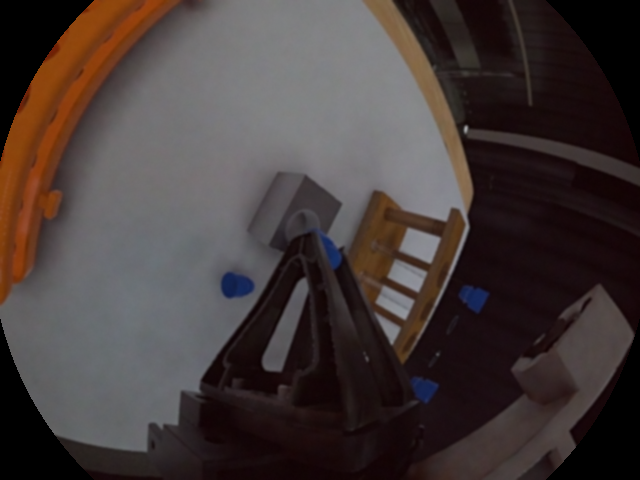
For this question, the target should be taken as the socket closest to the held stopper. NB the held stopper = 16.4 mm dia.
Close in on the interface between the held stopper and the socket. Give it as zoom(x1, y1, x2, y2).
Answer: zoom(210, 170, 340, 300)
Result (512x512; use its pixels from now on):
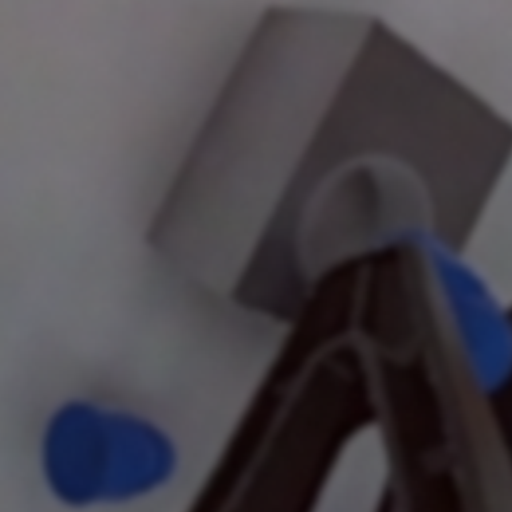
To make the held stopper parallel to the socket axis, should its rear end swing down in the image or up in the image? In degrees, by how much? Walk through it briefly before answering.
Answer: Leading end at (398, 290)
20 mm back along its center line: (490, 365)
If it were straight, that would be at (505, 344)
The difference has a component of 25.3 px down in the image
At about 9.03 px/mm, that's 25.3 / 9.03 = 2.8 mm
Its rear end leans asin(2.8 / 20) = 8° that way, so its leading end points up in the image
Final answer: up, 8°
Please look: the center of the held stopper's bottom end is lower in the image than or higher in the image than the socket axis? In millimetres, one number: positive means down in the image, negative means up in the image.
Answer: 4.7
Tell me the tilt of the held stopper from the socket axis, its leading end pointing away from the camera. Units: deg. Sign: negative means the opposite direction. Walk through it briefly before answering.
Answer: Leading end at (398, 290)
20 mm back along its center line: (490, 365)
If it were straight, that would be at (505, 344)
The difference has a component of 2.7 px toward the camera
At about 5.95 px/mm, that's 2.7 / 5.95 = 0.5 mm
Its rear end leans asin(0.5 / 20) = 1° that way, so its leading end points away from the camera
Final answer: 1
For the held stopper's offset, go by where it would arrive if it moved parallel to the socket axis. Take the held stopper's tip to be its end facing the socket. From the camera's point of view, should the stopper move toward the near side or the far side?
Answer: Toward the far side.
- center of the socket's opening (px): (367, 236)
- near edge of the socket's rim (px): (311, 208)
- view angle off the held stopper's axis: 41°
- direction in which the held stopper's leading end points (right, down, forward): [-0.54, -0.40, 0.74]
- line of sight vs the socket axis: 38°
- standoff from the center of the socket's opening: 14.3 mm
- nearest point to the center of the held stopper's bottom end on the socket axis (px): (429, 264)
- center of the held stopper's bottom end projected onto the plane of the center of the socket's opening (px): (337, 260)
